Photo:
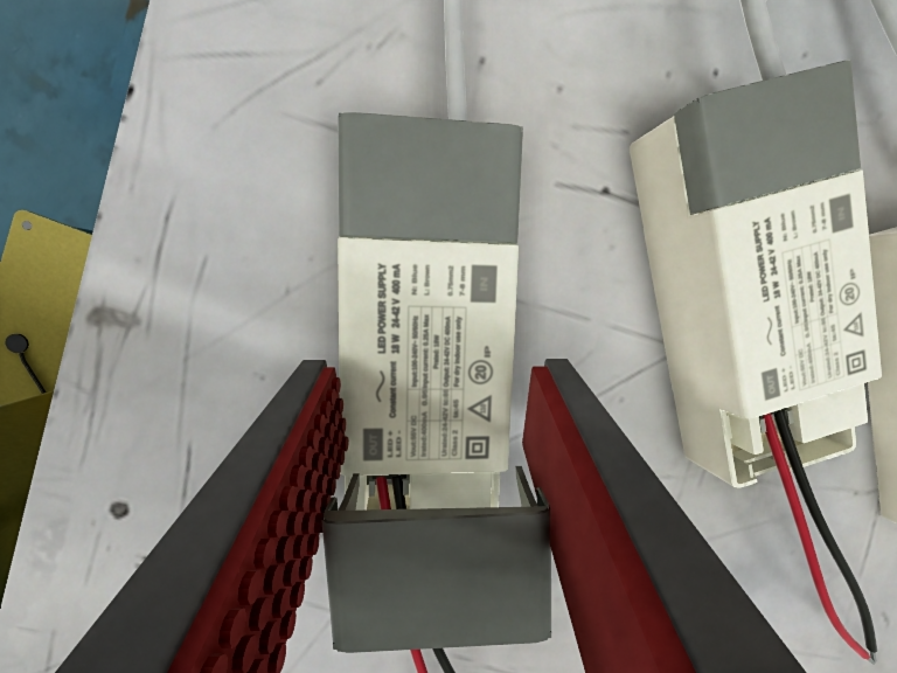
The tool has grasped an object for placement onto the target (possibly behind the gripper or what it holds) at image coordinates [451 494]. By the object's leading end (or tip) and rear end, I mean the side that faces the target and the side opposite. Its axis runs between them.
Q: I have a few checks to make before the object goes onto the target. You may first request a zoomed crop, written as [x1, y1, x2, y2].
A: [320, 410, 550, 640]
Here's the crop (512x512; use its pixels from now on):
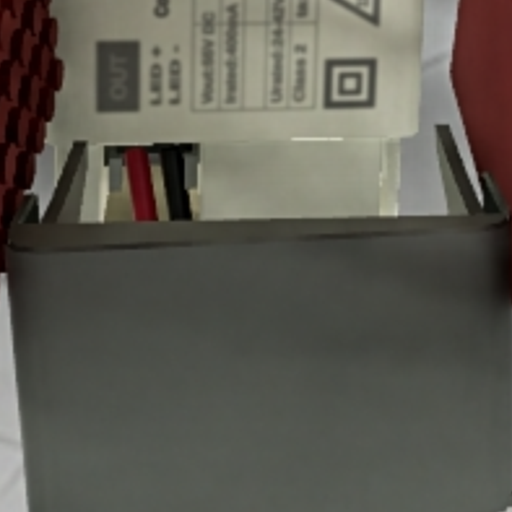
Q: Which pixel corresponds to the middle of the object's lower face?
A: (266, 239)
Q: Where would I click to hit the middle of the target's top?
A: (292, 187)
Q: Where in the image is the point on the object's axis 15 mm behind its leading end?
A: (265, 353)
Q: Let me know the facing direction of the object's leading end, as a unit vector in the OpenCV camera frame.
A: [-0.02, -0.13, 0.99]
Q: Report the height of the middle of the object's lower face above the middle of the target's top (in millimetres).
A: 10.1 mm
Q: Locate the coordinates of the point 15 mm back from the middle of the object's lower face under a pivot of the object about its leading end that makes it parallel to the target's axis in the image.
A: (282, 351)
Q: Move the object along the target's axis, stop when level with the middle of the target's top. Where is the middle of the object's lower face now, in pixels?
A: (258, 183)
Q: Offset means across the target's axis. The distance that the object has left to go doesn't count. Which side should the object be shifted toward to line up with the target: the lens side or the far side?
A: the far side
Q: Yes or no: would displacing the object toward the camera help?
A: No
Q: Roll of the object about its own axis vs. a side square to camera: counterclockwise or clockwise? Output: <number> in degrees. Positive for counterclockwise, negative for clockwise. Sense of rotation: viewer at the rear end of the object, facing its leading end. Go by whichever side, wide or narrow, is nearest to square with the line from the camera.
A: 3
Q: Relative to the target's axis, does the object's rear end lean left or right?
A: left
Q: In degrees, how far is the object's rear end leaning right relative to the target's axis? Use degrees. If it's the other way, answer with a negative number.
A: -5
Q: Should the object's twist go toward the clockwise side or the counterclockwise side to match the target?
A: clockwise
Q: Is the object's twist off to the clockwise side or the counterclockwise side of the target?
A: counterclockwise
